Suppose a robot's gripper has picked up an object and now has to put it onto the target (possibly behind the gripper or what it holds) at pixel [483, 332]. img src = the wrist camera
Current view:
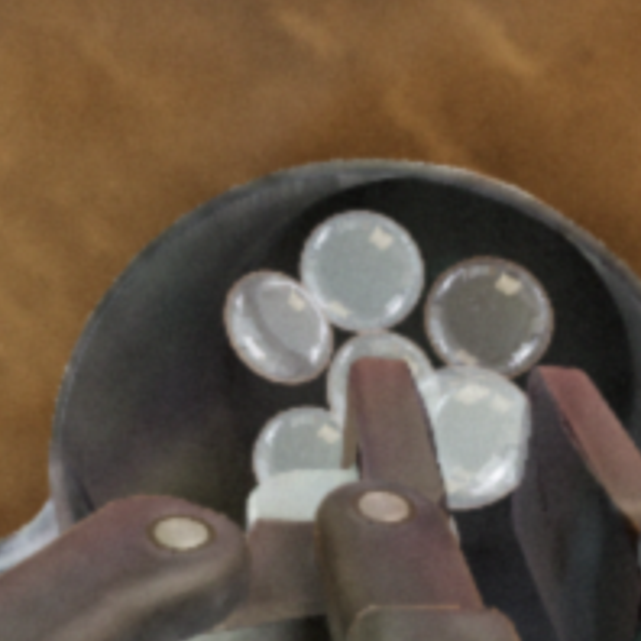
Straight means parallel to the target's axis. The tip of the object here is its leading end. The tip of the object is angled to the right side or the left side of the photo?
It is angled to the left side.
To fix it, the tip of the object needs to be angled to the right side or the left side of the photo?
It needs to be angled to the right side.
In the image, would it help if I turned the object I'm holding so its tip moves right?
Yes
